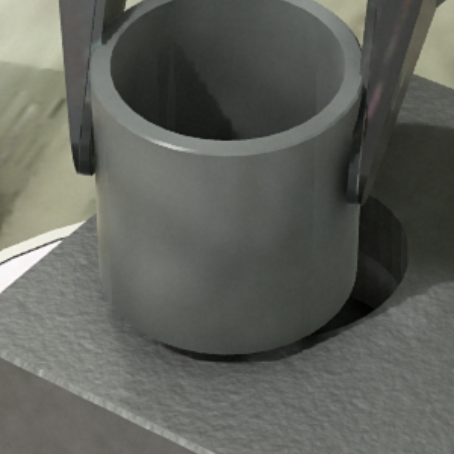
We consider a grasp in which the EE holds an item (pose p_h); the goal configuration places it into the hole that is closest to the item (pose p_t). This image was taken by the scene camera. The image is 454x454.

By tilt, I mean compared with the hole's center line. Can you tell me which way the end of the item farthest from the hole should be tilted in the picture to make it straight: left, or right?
Left
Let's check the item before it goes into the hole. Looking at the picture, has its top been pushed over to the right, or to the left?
Right
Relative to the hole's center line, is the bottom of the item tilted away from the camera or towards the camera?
away
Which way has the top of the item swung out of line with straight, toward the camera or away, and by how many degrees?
Toward the camera, 4°
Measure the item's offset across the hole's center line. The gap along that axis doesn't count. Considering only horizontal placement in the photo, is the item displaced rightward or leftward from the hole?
It's displaced leftward.
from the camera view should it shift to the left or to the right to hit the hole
to the right
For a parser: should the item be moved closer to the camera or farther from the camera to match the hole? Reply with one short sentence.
It should be moved farther from the camera.
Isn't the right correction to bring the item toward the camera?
No
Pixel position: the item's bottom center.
(227, 264)
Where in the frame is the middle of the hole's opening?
(280, 253)
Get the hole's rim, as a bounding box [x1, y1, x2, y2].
[151, 174, 409, 339]
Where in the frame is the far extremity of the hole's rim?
(274, 174)
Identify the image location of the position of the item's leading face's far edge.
(224, 179)
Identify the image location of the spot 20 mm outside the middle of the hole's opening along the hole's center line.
(273, 131)
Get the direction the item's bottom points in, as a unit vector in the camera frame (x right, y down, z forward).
[0.01, 0.72, 0.69]
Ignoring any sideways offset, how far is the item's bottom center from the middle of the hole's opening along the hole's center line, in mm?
3.2 mm
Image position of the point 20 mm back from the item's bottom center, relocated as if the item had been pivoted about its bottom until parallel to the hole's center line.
(219, 140)
